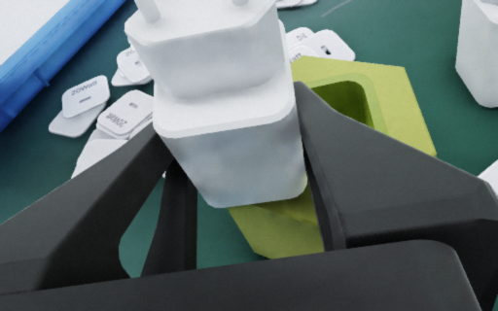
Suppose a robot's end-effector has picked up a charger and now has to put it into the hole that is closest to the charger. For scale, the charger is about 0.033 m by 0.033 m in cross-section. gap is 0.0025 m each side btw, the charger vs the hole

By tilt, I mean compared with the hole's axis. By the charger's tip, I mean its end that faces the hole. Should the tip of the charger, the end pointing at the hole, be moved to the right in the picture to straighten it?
Yes
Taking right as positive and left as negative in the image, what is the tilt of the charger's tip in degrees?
-3°
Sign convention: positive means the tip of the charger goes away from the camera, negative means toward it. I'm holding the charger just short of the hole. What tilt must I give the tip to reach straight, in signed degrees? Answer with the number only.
-11
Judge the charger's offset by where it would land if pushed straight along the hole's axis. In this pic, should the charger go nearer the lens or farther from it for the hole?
Farther
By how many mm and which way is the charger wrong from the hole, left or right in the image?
22.5 mm left
